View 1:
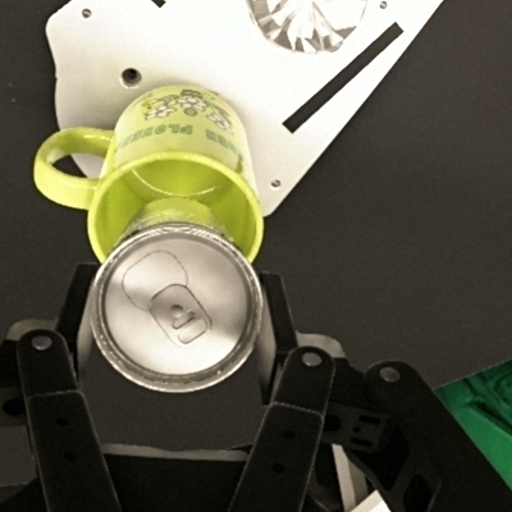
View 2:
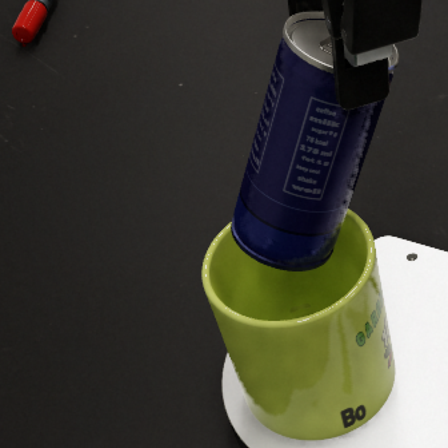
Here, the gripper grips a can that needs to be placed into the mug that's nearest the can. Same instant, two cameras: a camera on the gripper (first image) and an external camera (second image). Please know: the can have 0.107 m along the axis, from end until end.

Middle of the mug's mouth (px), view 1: (175, 232)
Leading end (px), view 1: (175, 249)
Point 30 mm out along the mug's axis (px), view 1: (173, 269)
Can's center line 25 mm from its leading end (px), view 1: (175, 259)
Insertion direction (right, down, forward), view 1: [0.02, -0.43, 0.90]
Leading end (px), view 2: (282, 237)
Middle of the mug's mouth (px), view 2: (287, 257)
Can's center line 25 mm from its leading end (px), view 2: (294, 195)
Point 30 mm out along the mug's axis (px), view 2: (275, 213)
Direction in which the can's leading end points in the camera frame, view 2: [-0.26, 0.76, 0.60]
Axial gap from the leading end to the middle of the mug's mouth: 14.4 mm
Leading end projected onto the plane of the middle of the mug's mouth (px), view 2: (287, 258)
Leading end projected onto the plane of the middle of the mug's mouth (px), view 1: (176, 232)
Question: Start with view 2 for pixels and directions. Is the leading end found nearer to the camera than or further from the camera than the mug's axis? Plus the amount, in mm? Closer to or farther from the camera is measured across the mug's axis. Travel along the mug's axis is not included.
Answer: 0.5 mm nearer
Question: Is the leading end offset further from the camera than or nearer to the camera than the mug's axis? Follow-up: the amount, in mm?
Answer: 0.5 mm nearer
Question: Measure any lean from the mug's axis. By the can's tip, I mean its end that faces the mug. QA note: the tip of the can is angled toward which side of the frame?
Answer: Left
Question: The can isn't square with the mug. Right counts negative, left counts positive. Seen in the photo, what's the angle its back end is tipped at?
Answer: -25.7°
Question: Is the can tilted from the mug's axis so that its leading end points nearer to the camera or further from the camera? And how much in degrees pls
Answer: 4.1° nearer
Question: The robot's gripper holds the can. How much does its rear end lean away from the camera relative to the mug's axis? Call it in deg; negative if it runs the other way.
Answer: +4.1
